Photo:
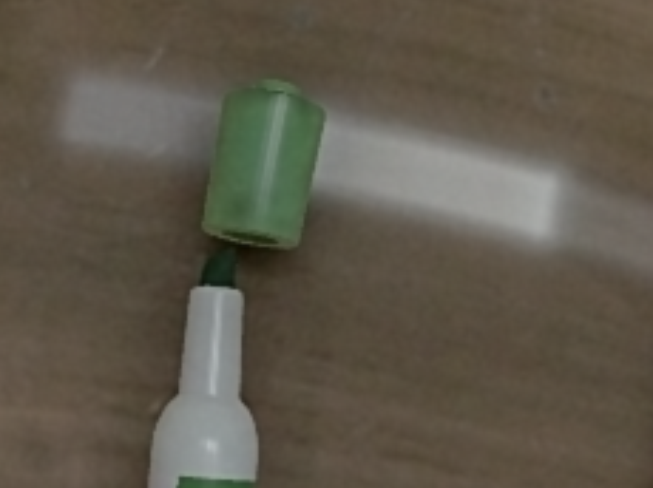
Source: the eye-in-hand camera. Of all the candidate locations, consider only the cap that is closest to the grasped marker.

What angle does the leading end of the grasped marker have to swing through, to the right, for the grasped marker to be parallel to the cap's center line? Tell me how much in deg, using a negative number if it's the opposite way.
6
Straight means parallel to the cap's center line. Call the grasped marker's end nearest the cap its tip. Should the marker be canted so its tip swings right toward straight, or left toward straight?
Right
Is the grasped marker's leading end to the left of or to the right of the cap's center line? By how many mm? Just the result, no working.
left, 3 mm
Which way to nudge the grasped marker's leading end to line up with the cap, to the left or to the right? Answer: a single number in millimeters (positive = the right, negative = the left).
3
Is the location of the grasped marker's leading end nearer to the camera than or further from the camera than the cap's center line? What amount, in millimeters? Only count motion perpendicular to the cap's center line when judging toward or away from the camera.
Hard to tell from this view: somewhere between 21 mm nearer and 7 mm nearer. I'd look again from closer, or from another side.
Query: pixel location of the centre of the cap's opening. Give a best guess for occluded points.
(249, 237)
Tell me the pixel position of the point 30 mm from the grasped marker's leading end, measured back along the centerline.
(210, 443)
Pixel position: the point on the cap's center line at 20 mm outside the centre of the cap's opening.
(227, 357)
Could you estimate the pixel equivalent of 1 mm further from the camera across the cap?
0.9
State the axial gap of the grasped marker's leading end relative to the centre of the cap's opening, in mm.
4 mm
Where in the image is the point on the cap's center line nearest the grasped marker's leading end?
(245, 259)
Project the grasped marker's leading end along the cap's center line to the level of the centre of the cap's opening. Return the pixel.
(229, 225)
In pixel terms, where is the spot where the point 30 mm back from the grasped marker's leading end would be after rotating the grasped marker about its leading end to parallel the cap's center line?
(190, 440)
